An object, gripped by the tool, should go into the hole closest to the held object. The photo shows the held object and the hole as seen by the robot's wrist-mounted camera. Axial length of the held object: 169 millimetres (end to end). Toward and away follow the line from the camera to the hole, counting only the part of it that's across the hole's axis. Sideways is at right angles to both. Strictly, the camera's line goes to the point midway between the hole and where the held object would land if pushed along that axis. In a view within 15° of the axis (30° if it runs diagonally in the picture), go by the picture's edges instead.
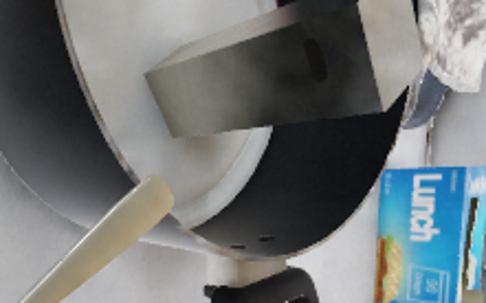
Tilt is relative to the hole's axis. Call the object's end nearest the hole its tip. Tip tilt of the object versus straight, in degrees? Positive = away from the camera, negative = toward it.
-12.7°

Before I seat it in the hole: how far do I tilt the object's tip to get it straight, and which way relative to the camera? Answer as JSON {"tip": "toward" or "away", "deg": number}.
{"tip": "away", "deg": 12.7}

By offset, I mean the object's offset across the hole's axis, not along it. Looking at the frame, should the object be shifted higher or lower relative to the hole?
Lower

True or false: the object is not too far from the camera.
False

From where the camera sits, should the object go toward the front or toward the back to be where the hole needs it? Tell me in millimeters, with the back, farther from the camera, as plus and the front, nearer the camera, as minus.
-1.5 mm
